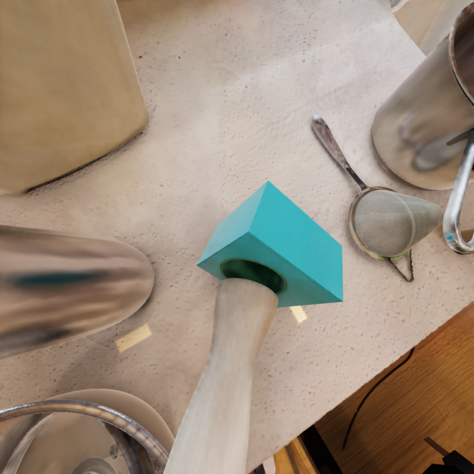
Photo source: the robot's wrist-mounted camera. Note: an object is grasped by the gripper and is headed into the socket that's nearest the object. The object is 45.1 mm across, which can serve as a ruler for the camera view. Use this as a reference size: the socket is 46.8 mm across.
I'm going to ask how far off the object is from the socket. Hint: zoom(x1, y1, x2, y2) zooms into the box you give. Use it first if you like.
zoom(170, 214, 430, 474)
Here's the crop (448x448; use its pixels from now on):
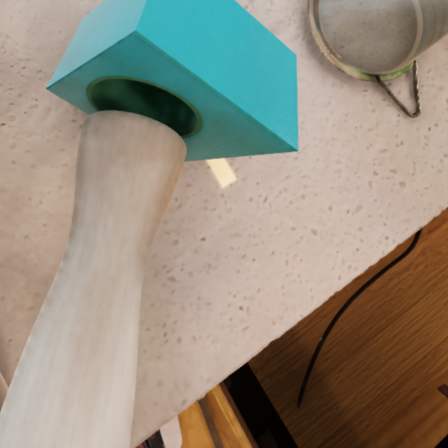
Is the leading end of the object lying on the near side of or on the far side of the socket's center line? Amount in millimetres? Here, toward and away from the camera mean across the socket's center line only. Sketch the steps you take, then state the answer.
Leading end at (134, 132), socket at (141, 110)
Gap along the axis ≈ 6.9 mm
Pushed straight in, it lands at (139, 118)
Its miss has a component of 8.0 px to the far side
Scale that way ≈ 0.96 px/mm
Offset = 8.0 / 0.96 = 8.3 mm
Final answer: far side, 8.3 mm
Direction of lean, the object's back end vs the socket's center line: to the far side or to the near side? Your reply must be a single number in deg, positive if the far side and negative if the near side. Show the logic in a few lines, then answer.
If it were straight, the object would be seen about 69° from end-on
It's seen about 68° from end-on
Its back end leans 69 - 68 = 1° to the near side, so its leading end points to the far side
Final answer: -1
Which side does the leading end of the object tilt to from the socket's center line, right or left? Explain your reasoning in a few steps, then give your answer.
Leading end at (134, 132)
50 mm back along its center line: (101, 269)
If it were straight, that would be at (93, 266)
The difference has a component of 8.0 px right
At about 2.96 px/mm, that's 8.0 / 2.96 = 2.7 mm
Its back end leans asin(2.7 / 50) = 3° that way, so its leading end points left
Final answer: left
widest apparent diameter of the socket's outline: 112 px
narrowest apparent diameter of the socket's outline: 48 px
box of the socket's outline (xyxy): [90, 78, 197, 136]
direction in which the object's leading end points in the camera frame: [0.27, -0.76, 0.59]
